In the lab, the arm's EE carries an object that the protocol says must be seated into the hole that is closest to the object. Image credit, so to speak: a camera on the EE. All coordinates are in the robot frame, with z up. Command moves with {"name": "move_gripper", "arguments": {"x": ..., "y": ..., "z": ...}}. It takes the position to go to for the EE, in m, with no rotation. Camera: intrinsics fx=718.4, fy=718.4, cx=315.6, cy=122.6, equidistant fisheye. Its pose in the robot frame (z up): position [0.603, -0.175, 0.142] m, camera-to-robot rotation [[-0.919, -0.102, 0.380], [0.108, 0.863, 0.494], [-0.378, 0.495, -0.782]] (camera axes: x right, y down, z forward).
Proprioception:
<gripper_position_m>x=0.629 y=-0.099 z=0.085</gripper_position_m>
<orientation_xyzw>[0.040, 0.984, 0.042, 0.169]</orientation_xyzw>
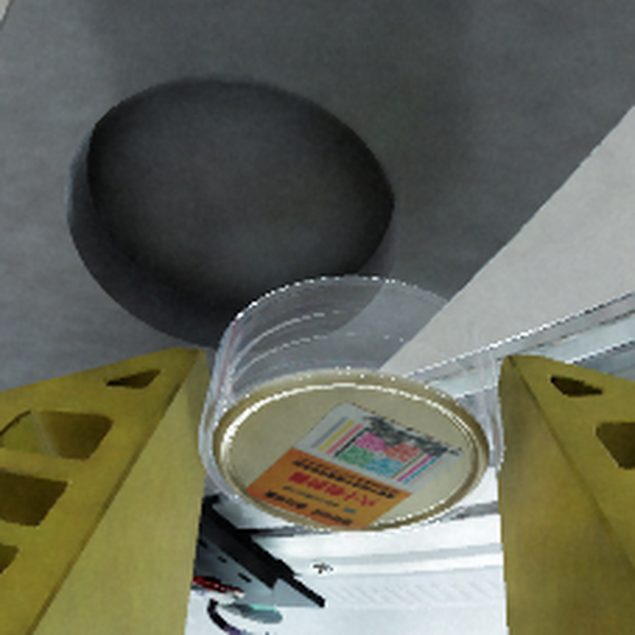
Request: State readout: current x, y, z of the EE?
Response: x=0.629 y=-0.099 z=0.085

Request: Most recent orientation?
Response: [0.040, 0.984, 0.042, 0.169]
